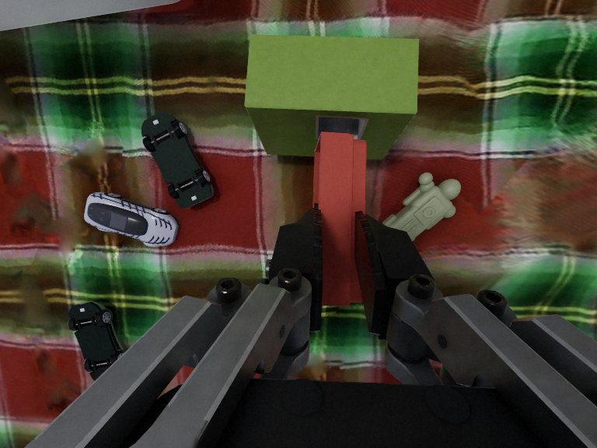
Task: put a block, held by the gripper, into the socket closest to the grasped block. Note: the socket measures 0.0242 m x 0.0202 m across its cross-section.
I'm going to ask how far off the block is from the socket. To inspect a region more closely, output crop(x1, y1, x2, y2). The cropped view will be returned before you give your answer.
crop(120, 50, 440, 370)
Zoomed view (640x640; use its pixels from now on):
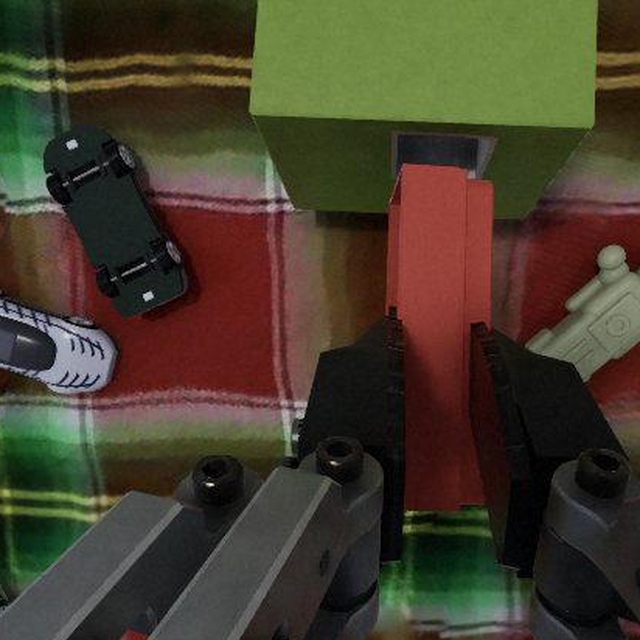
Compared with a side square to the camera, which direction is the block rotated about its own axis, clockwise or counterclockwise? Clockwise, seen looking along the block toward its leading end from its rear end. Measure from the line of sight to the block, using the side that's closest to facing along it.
Clockwise
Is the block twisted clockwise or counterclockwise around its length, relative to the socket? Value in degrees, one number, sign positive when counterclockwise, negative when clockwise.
-6
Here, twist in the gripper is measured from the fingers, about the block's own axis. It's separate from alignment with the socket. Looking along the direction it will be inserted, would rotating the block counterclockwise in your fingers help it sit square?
Yes
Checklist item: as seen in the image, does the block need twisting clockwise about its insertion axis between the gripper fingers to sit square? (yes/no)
No
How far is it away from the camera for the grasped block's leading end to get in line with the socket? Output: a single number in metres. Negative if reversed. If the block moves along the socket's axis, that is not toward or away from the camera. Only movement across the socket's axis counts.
0.0100
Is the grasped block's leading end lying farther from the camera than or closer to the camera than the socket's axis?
Closer
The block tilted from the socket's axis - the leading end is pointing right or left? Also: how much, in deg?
Left, 1°
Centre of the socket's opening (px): (439, 159)
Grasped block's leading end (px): (438, 187)
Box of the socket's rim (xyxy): [395, 134, 492, 180]
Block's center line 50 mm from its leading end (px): (431, 420)
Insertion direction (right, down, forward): [0.06, -0.99, 0.09]
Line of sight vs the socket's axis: 67°
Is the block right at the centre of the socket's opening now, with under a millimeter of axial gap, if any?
No
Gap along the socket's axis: 0.0106 m
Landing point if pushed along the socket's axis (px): (440, 140)
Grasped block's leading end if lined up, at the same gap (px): (437, 203)
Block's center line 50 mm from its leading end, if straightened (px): (426, 420)
